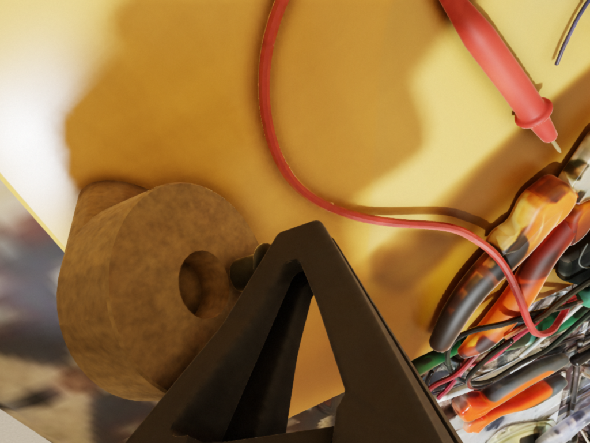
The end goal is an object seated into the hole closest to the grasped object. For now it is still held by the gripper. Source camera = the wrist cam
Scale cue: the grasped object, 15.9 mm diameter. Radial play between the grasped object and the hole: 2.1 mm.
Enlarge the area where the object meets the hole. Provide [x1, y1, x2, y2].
[160, 190, 340, 370]
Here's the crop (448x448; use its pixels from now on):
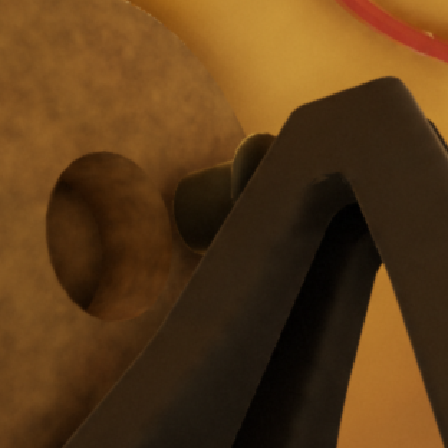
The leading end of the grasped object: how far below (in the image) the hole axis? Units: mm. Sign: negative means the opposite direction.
-0.2
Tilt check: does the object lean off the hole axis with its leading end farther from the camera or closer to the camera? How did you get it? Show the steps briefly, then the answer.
Leading end at (196,214)
10 mm back along its center line: (263,199)
If it were straight, that would be at (258,199)
The difference has a component of 5.1 px farther from the camera
At about 5.04 px/mm, that's 5.1 / 5.04 = 1.0 mm
Its rear end leans asin(1.0 / 10) = 6° that way, so its leading end points closer to the camera
Answer: closer
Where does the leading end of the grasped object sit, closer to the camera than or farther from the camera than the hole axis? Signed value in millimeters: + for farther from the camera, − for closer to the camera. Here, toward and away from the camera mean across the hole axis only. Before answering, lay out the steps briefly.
Leading end at (196,214), hole at (113,234)
Gap along the axis ≈ 3.4 mm
Pushed straight in, it lands at (176,218)
Its miss has a component of 65.4 px farther from the camera
Scale that way ≈ 5.75 px/mm
Offset = 65.4 / 5.75 = 11.4 mm
Answer: 11.4
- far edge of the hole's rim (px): (170,221)
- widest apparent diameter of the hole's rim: 172 px
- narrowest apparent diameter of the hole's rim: 125 px
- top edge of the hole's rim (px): (96,151)
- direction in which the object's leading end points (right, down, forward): [-0.87, 0.24, 0.44]
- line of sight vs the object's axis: 55 degrees
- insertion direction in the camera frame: [-0.82, 0.24, 0.52]
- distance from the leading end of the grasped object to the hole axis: 11.4 mm
